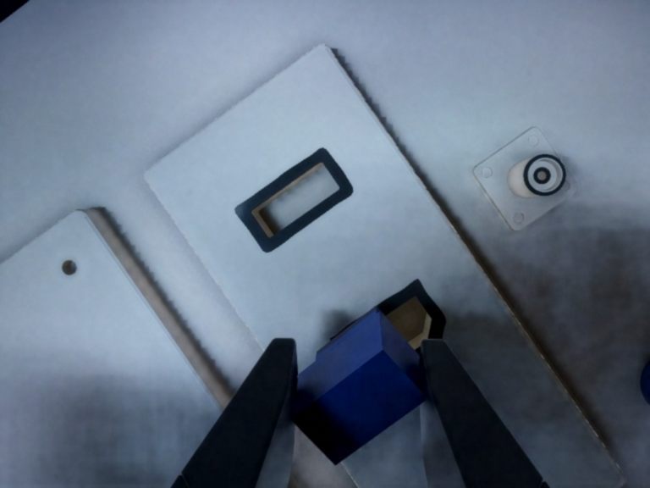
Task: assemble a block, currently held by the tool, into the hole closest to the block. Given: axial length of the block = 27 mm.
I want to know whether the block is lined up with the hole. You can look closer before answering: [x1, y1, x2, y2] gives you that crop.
[210, 180, 460, 430]
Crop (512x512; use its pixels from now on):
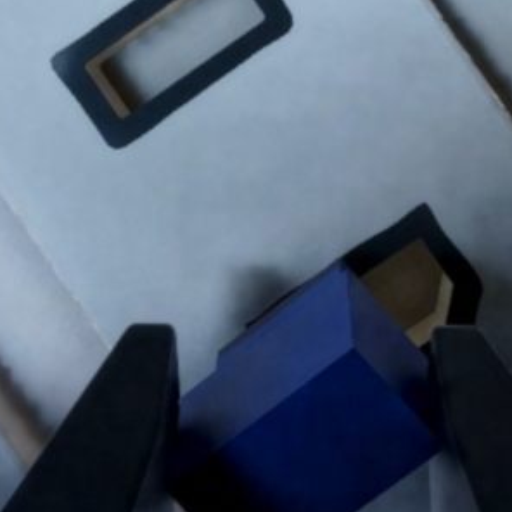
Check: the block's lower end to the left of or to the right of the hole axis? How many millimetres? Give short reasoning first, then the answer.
Leading end at (302, 332), hole at (374, 323)
Gap along the axis ≈ 4.5 mm
Pushed straight in, it lands at (302, 323)
Its miss has a component of 72.0 px left
Scale that way ≈ 9.33 px/mm
Offset = 72.0 / 9.33 = 7.7 mm
Answer: 7.7 mm left
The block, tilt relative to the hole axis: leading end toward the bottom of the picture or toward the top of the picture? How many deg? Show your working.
Leading end at (302, 332)
20 mm back along its center line: (302, 428)
If it were straight, that would be at (299, 377)
The difference has a component of 52.6 px toward the bottom of the picture
At about 11.11 px/mm, that's 52.6 / 11.11 = 4.7 mm
Its back end leans asin(4.7 / 20) = 14° that way, so its leading end points toward the top of the picture
Answer: 14° up
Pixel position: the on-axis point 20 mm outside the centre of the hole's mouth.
(384, 365)
